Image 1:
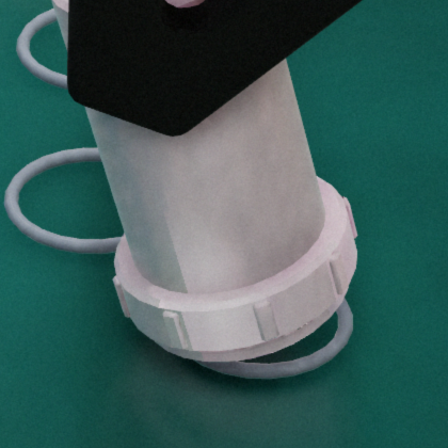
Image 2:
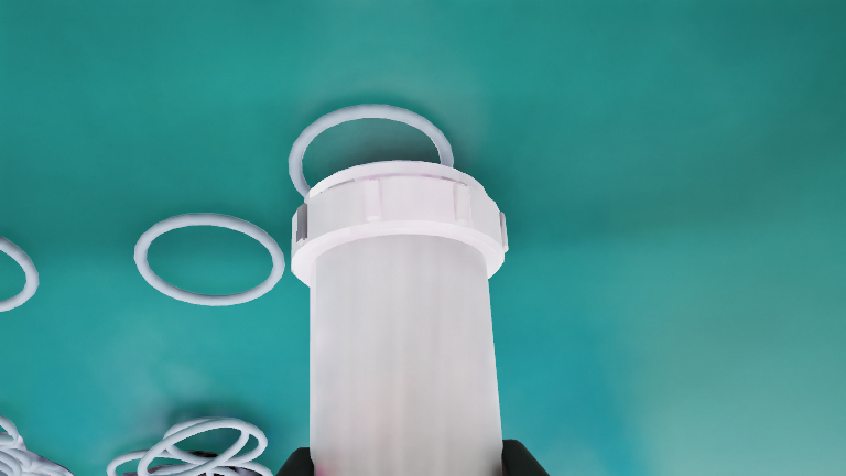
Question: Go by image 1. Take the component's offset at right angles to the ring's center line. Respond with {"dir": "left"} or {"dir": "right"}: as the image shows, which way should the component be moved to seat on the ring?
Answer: {"dir": "right"}
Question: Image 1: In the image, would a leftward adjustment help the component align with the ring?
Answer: No
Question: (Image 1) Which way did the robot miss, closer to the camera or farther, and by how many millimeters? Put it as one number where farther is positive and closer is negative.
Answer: -3 mm
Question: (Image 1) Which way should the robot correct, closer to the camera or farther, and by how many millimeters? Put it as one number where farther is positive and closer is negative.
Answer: +3 mm
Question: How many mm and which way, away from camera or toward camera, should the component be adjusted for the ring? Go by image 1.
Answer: 3 mm away from the camera.
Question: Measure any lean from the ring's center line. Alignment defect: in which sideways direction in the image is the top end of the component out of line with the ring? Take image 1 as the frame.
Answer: Left
